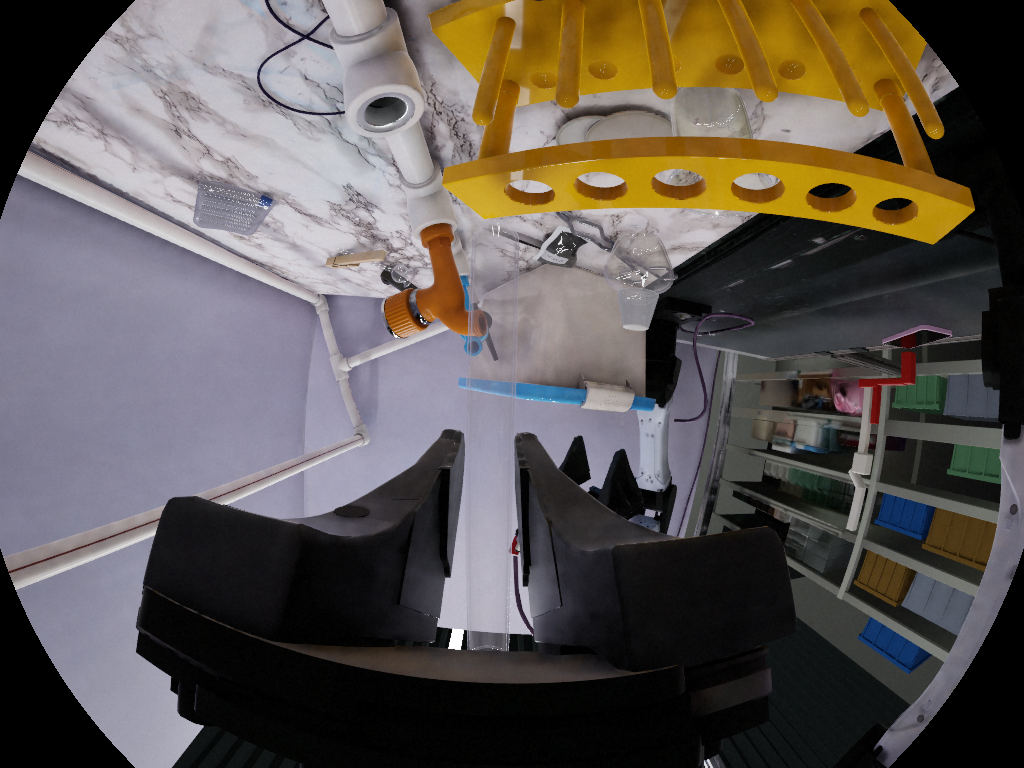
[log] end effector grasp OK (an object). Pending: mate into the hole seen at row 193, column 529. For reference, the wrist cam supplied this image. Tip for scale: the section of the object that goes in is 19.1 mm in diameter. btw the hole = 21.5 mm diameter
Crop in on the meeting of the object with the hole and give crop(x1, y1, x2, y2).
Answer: crop(320, 100, 550, 330)
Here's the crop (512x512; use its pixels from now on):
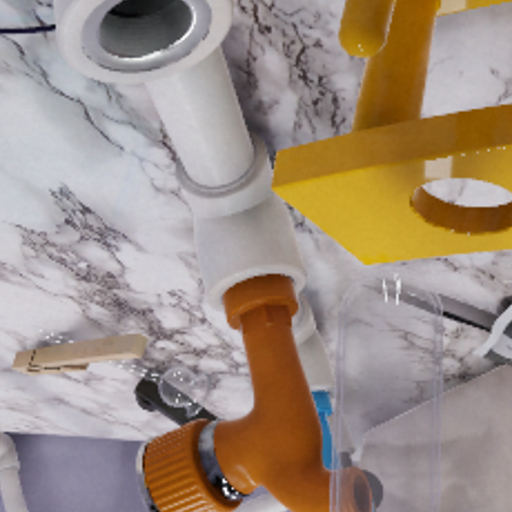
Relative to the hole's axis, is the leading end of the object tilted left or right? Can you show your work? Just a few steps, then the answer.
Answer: Leading end at [393, 271]
30 mm back along its center line: [387, 419]
If it were straight, that would be at [372, 419]
The difference has a component of 15.4 px right
At about 5.5 px/mm, that's 15.4 / 5.5 = 2.8 mm
Its rear end leans asin(2.8 / 30) = 5° that way, so its leading end points left
Answer: Left
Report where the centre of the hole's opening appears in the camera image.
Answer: [467, 208]
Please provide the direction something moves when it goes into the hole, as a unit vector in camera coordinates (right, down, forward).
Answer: [0.12, -0.99, 0.01]
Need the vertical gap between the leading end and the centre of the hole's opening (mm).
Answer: 16.6 mm
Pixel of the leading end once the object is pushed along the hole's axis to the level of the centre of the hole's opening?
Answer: [404, 199]
